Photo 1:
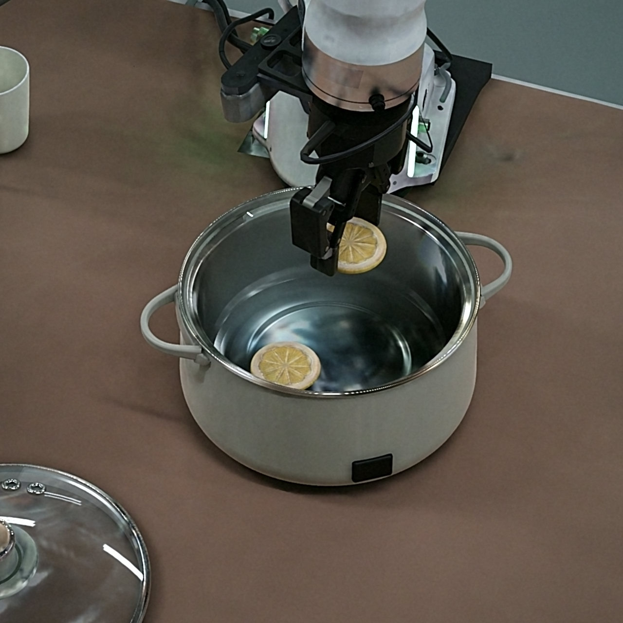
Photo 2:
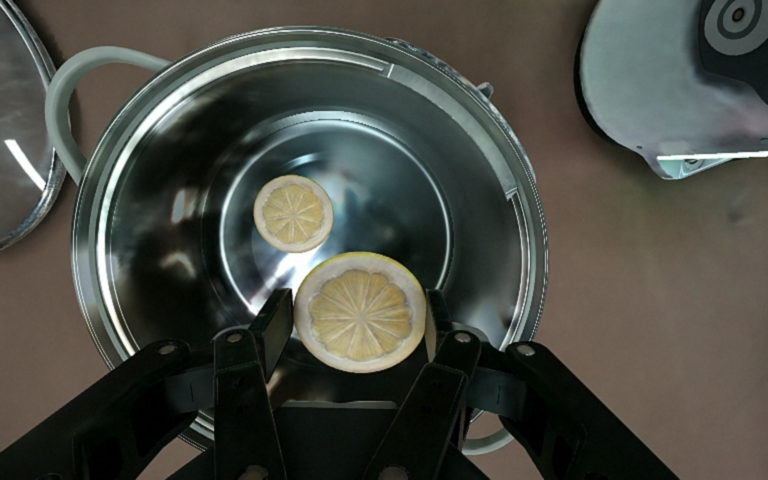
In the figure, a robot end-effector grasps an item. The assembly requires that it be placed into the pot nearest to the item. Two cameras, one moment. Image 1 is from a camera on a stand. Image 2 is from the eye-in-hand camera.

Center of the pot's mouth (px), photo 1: (329, 293)
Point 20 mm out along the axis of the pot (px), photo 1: (329, 276)
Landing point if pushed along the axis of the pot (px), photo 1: (347, 278)
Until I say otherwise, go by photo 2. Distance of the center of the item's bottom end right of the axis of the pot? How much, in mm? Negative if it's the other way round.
23.8
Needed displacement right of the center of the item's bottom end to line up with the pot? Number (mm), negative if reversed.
-23.8
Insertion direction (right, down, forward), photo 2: [-0.04, -0.23, 0.97]
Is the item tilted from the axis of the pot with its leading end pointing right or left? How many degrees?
0°
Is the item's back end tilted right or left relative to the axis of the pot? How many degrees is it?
0°
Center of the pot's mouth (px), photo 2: (319, 279)
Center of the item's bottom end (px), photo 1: (348, 246)
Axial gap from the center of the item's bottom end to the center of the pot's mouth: 35.6 mm
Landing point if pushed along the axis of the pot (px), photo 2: (362, 285)
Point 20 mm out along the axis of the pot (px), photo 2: (314, 293)
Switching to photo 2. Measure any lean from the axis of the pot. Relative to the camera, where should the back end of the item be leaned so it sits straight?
Toward the camera
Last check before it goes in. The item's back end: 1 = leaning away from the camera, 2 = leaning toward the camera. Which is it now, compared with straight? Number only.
1
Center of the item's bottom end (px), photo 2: (361, 312)
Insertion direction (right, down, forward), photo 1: [0.00, 0.71, 0.70]
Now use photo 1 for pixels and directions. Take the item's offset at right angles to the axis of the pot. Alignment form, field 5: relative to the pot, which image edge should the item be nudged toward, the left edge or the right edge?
Left edge
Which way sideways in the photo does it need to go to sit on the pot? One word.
left
